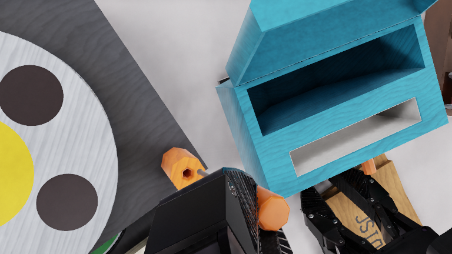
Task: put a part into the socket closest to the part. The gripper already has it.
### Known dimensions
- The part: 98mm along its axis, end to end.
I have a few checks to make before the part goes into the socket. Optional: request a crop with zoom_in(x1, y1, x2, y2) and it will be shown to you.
zoom_in(140, 100, 240, 200)
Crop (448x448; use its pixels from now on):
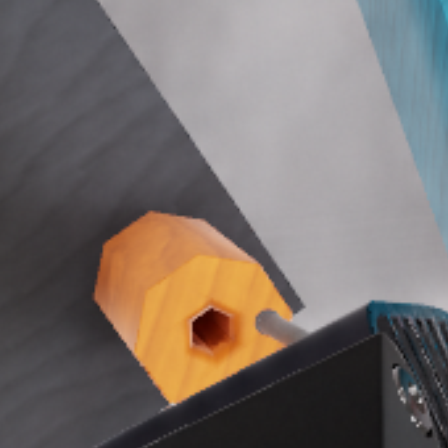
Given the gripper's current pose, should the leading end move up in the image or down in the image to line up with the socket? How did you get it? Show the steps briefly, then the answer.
Leading end at (263, 320), socket at (214, 333)
Gap along the axis ≈ 23.7 mm
Pushed straight in, it lands at (228, 288)
Its miss has a component of 43.6 px up in the image
Scale that way ≈ 6.82 px/mm
Offset = 43.6 / 6.82 = 6.4 mm
Final answer: down
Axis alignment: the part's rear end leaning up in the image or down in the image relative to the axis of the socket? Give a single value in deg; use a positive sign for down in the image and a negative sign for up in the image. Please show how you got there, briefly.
Leading end at (263, 320)
10 mm back along its center line: (287, 333)
If it were straight, that would be at (280, 334)
The difference has a component of 1.0 px up in the image
At about 7.66 px/mm, that's 1.0 / 7.66 = 0.1 mm
Its rear end leans asin(0.1 / 10) = 1° that way, so its leading end points down in the image
Final answer: -1
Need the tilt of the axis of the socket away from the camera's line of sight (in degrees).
16
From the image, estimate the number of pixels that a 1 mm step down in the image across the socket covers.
6.8
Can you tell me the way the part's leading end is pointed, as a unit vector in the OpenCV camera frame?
[-0.36, -0.08, 0.93]
